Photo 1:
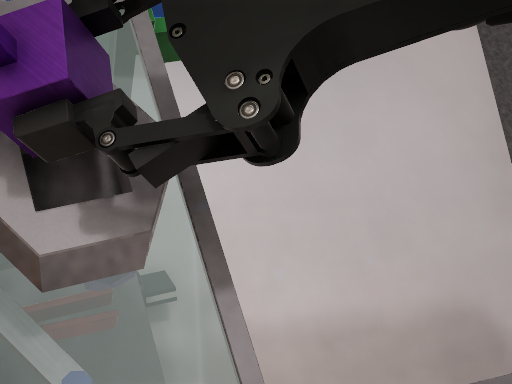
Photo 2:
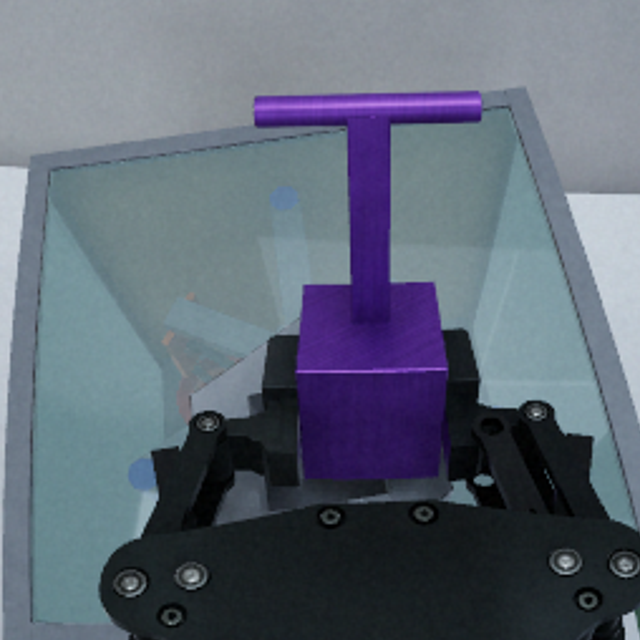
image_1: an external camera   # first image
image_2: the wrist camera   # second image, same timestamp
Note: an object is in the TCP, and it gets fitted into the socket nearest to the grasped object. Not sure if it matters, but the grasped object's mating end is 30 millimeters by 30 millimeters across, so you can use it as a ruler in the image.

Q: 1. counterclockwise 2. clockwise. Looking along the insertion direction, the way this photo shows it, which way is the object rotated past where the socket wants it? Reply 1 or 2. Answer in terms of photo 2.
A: 2
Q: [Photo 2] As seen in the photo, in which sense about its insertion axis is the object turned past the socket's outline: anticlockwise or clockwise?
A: clockwise
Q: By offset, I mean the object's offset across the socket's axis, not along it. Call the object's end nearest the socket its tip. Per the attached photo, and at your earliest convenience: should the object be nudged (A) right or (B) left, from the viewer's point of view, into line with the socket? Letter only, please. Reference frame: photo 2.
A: B
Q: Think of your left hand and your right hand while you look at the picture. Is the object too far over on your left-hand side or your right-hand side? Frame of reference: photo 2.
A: It's too far over on the right-hand side.
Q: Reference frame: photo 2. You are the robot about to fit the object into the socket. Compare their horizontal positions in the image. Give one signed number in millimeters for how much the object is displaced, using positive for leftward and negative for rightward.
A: -13.4 mm
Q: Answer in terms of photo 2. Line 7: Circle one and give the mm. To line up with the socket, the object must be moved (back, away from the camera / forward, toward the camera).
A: Back, away from the camera, 2.5 mm
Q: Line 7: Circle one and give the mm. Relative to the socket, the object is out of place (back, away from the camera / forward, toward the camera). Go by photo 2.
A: Forward, toward the camera, 2.5 mm
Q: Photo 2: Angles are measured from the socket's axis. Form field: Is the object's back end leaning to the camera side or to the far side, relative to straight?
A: The back end leans 27° to the far side.
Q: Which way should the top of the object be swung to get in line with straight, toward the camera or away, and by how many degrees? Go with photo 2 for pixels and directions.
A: Toward the camera, 27°
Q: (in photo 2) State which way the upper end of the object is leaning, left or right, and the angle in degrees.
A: Right, 5 degrees
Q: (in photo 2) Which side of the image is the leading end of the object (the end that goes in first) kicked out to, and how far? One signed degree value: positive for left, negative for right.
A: 5°
